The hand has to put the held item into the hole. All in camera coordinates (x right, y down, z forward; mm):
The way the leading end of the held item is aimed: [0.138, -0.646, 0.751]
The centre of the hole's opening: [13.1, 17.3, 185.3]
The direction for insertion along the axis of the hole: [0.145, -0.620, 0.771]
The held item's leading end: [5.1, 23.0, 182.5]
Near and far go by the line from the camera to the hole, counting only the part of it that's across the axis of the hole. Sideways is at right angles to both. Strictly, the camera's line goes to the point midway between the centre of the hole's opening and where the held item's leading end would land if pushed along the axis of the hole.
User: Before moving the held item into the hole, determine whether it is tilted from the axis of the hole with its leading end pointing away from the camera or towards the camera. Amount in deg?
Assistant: towards, 2°
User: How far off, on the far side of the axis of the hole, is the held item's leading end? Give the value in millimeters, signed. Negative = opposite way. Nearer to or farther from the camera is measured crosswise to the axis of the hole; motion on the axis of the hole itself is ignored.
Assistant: 3
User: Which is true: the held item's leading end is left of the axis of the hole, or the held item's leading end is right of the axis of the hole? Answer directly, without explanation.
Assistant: left
